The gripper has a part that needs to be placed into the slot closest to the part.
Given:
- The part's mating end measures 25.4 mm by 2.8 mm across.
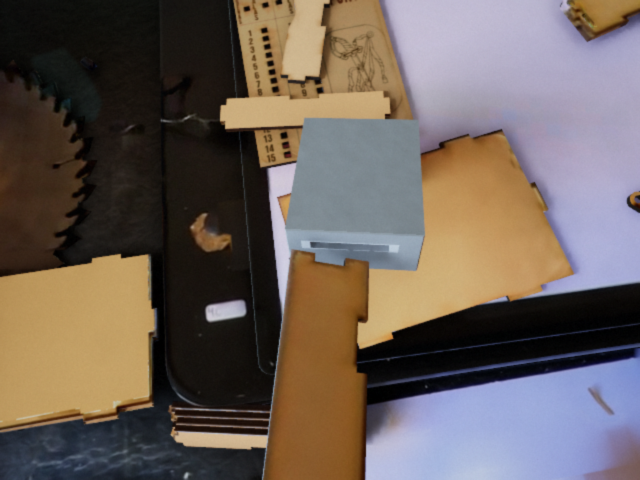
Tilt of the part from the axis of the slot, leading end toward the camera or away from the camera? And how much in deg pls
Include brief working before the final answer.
Leading end at [329, 257]
50 mm back along its center line: [318, 422]
If it were straight, that would be at [314, 418]
The difference has a component of 4.1 px away from the camera
At about 1.04 px/mm, that's 4.1 / 1.04 = 3.9 mm
Its tail end leans asin(3.9 / 50) = 4° that way, so its leading end points toward the camera
So: 4 degrees toward
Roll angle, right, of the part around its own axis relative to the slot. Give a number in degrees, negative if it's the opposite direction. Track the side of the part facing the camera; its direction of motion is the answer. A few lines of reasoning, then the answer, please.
Across its leading end, its midline runs from [290, 251] to [367, 263]
Matched to the slot, that would run from [290, 255] to [369, 258]
So it's rolled about 14° right
So: 14
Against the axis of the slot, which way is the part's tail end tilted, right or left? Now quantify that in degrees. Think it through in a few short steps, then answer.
Leading end at [329, 257]
50 mm back along its center line: [318, 422]
If it were straight, that would be at [314, 418]
The difference has a component of 3.8 px right
At about 3.86 px/mm, that's 3.8 / 3.86 = 1.0 mm
Its tail end leans asin(1.0 / 50) = 1° that way, so its leading end points left
So: 1 degree right
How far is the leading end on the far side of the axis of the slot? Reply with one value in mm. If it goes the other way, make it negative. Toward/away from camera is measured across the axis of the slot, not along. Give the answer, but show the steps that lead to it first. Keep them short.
Leading end at [329, 257], slot at [349, 246]
Gap along the axis ≈ 5.4 mm
Pushed straight in, it lands at [331, 243]
Its miss has a component of 1.2 px toward the camera
Scale that way ≈ 1.78 px/mm
Offset = 1.2 / 1.78 = 0.7 mm
So: -0.7
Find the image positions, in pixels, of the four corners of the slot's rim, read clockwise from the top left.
[309, 241], [389, 245], [389, 251], [310, 247]
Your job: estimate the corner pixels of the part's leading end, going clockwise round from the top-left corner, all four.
[291, 249], [369, 261], [366, 265], [290, 253]
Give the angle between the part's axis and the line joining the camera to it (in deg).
60
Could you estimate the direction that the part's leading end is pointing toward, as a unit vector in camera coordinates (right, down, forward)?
[0.07, -0.85, 0.53]
